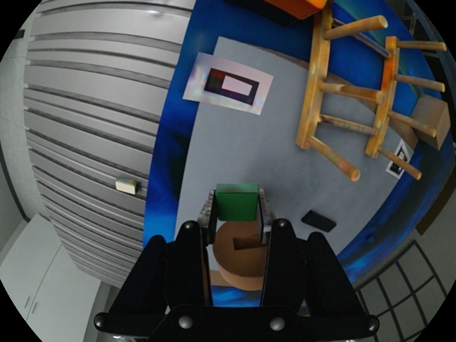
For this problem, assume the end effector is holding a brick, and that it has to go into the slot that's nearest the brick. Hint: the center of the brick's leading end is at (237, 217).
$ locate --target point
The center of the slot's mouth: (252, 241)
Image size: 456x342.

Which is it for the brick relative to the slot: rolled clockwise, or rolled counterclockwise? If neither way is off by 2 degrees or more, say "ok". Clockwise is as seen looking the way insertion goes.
clockwise
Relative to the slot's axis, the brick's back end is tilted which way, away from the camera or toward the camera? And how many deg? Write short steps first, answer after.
Leading end at (237, 217)
30 mm back along its center line: (237, 190)
If it were straight, that would be at (233, 190)
The difference has a component of 0.3 px toward the camera
At about 0.82 px/mm, that's 0.3 / 0.82 = 0.4 mm
Its back end leans asin(0.4 / 30) = 1° that way, so its leading end points away from the camera
Answer: toward, 1 degree
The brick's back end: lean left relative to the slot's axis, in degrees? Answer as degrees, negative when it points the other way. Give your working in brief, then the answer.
Leading end at (237, 217)
30 mm back along its center line: (237, 190)
If it were straight, that would be at (233, 190)
The difference has a component of 3.1 px right
At about 1.34 px/mm, that's 3.1 / 1.34 = 2.3 mm
Its back end leans asin(2.3 / 30) = 4° that way, so its leading end points left
Answer: -4
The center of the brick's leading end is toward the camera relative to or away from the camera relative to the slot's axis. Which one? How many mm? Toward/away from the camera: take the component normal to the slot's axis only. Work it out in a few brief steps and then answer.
Leading end at (237, 217), slot at (252, 241)
Gap along the axis ≈ 23.5 mm
Pushed straight in, it lands at (238, 234)
Its miss has a component of 8.1 px away from the camera
Scale that way ≈ 0.85 px/mm
Offset = 8.1 / 0.85 = 9.5 mm
Answer: away, 9.5 mm
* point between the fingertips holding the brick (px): (237, 199)
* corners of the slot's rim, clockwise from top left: (232, 236), (270, 232), (273, 245), (233, 250)
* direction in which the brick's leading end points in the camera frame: [0.03, 0.85, 0.53]
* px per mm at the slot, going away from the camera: 0.9
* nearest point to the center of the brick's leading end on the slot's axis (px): (252, 224)
